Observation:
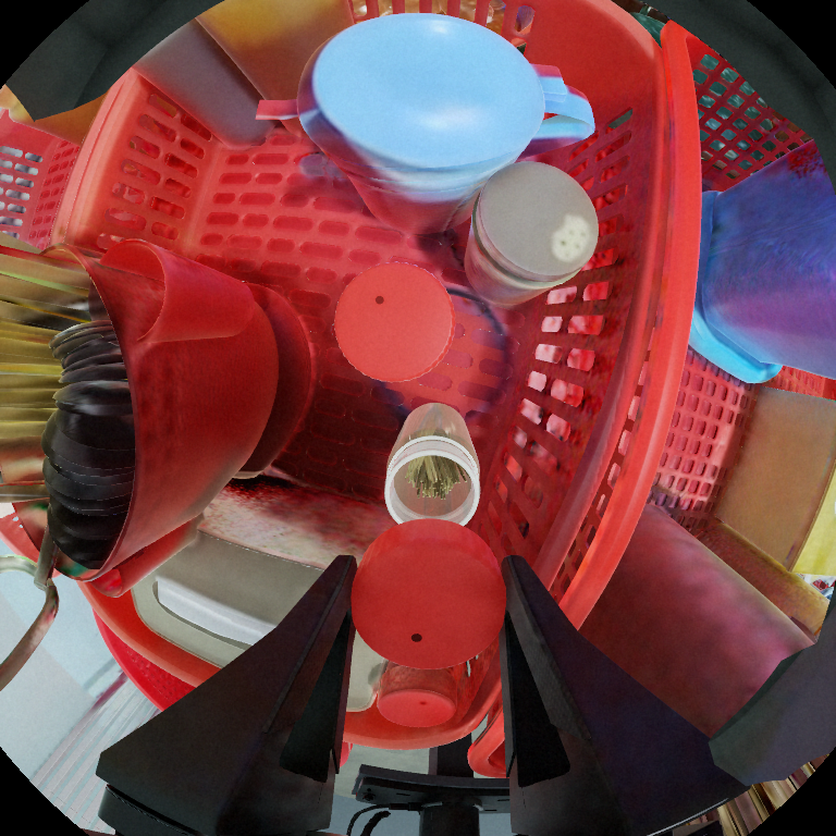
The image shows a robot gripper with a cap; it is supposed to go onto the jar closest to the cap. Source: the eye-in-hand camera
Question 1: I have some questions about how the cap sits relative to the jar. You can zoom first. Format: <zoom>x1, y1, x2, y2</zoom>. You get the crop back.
<zoom>310, 370, 620, 680</zoom>
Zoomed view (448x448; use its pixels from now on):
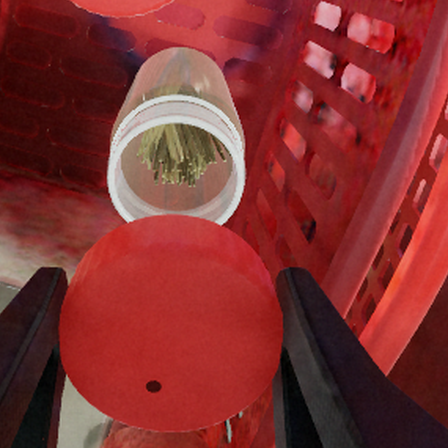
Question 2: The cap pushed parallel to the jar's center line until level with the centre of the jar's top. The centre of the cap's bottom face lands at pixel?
(174, 236)
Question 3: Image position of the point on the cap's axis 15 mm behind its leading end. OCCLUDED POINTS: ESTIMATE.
(170, 346)
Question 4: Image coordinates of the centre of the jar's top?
(175, 182)
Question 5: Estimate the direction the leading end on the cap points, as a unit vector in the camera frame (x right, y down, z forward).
[0.03, -0.03, 1.00]
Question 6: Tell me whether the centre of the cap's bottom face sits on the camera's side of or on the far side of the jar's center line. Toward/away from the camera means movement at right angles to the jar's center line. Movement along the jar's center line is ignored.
far side
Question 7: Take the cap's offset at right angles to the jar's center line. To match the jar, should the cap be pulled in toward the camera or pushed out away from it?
Pulled in
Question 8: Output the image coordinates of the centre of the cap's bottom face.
(171, 309)
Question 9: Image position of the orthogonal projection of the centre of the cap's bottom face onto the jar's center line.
(172, 245)
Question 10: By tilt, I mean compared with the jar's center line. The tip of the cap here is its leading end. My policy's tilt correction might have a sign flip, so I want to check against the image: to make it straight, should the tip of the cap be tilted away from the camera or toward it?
The tip should be tilted toward the camera.
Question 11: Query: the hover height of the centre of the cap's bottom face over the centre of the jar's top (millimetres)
32 mm
